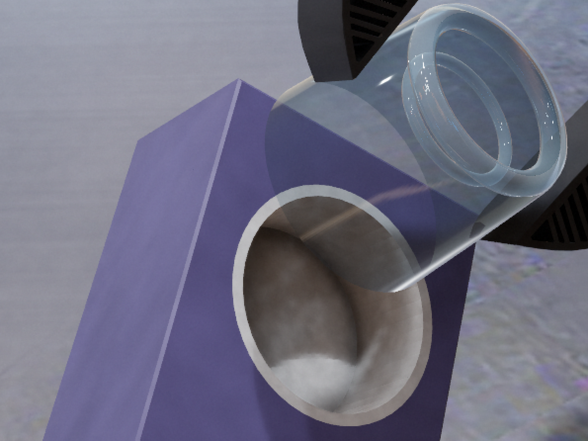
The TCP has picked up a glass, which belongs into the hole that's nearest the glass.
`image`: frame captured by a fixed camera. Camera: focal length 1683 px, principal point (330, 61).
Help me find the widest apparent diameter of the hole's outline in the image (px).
223 px
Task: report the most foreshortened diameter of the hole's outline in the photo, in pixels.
172 px
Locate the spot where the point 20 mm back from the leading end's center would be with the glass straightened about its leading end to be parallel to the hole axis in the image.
(410, 157)
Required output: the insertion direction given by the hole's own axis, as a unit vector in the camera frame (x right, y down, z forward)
[-0.58, 0.34, 0.74]
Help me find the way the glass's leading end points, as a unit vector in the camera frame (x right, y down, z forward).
[-0.66, 0.47, 0.59]
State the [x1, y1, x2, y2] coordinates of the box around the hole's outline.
[242, 196, 422, 413]
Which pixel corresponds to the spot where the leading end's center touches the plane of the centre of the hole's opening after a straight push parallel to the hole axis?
(280, 220)
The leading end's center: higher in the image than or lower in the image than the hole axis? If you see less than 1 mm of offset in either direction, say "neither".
higher
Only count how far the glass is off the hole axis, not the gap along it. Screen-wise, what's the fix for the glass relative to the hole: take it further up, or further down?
Take it further down on the screen.
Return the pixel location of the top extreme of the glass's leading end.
(298, 84)
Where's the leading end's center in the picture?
(353, 184)
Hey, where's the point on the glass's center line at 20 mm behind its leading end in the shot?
(416, 144)
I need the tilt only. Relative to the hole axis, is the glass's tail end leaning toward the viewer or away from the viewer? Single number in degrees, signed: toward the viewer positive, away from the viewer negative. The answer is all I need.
-10.9
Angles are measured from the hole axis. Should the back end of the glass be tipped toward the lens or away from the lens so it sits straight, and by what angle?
Toward the lens, 10.9°
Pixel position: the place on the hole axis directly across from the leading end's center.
(412, 271)
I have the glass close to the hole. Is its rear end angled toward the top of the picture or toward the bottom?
Top
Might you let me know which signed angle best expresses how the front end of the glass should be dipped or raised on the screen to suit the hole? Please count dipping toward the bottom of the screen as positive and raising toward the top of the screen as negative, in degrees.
-5.8°
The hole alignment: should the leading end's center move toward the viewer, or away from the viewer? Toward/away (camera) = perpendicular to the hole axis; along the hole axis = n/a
away
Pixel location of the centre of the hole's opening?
(336, 302)
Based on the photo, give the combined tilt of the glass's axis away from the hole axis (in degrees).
12.3 deg
